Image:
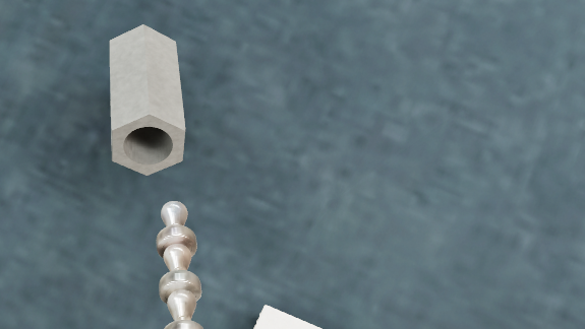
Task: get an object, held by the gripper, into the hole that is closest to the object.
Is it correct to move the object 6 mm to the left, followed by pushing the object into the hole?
Yes. It's already straight, so go ahead.
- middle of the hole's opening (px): (148, 146)
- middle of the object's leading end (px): (173, 207)
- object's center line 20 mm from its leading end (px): (177, 260)
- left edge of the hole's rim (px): (122, 148)
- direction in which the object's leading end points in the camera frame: [-0.06, -0.78, 0.63]
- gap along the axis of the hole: 27 mm
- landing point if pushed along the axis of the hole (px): (168, 145)
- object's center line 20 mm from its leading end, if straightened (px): (178, 260)
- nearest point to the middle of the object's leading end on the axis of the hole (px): (152, 208)
